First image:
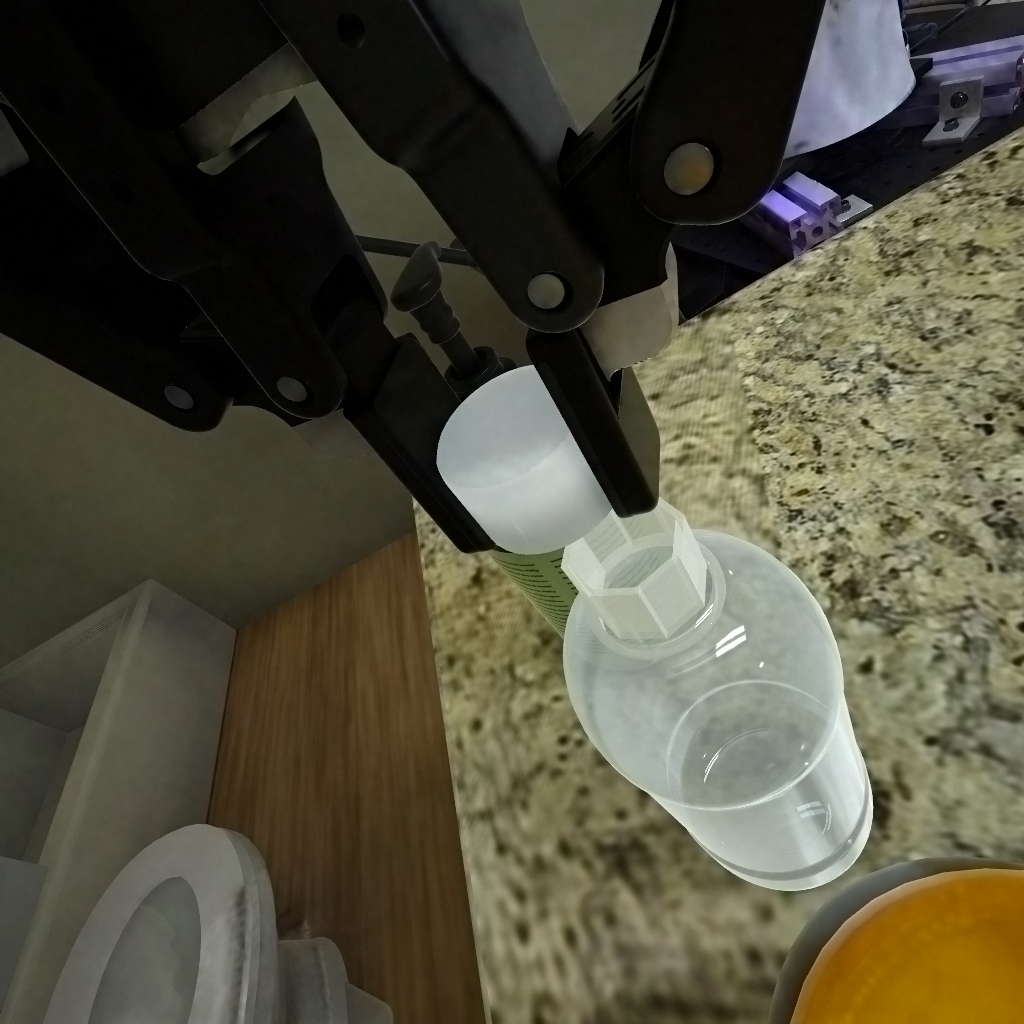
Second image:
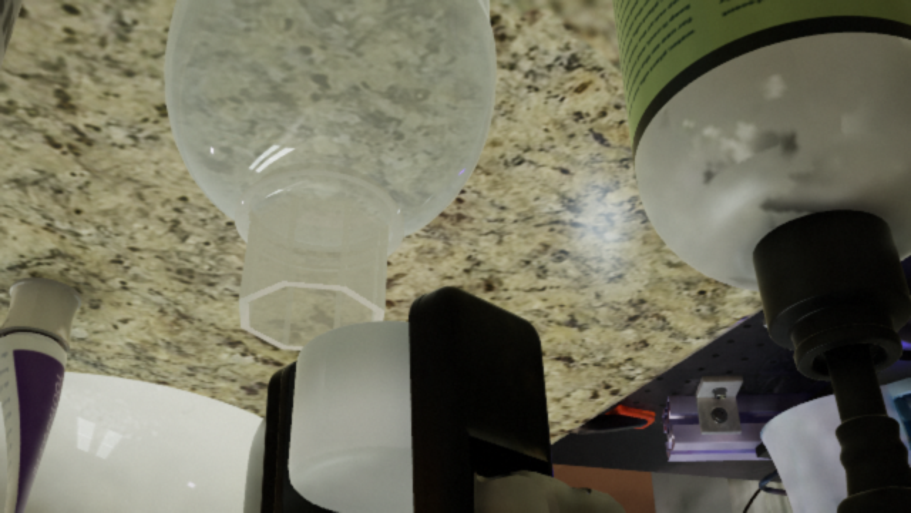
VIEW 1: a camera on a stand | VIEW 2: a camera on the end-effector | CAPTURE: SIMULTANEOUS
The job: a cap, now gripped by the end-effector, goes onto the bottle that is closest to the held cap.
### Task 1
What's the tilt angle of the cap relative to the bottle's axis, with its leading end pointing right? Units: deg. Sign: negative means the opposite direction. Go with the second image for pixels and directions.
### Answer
0
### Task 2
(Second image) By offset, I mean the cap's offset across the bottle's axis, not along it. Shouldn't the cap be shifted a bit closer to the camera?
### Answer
No
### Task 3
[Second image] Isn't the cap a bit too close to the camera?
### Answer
Yes
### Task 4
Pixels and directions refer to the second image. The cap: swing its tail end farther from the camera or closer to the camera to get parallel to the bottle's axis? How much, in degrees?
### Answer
0 degrees
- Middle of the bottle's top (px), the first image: (620, 541)
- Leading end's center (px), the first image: (552, 489)
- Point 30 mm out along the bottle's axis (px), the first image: (550, 426)
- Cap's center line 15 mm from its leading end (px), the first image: (514, 435)
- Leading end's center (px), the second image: (394, 366)
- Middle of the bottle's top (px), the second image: (311, 319)
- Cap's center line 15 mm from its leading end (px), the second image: (390, 462)
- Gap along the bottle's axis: 8.5 mm
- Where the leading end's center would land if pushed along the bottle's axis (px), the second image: (396, 316)
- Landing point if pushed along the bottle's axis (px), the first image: (570, 516)
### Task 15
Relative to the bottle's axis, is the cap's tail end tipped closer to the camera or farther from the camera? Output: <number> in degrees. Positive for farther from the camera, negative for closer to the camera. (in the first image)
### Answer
0
